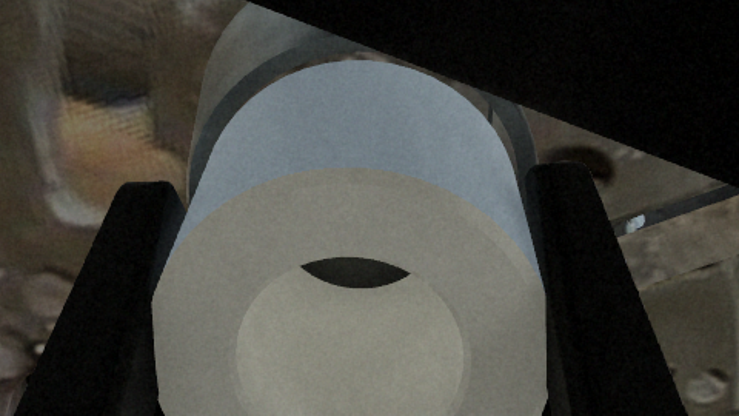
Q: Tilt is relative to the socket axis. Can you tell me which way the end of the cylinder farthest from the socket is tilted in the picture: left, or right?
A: Left

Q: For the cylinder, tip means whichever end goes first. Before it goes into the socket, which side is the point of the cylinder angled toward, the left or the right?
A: It's angled toward the right.

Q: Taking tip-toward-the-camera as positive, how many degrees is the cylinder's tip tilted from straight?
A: -7 degrees
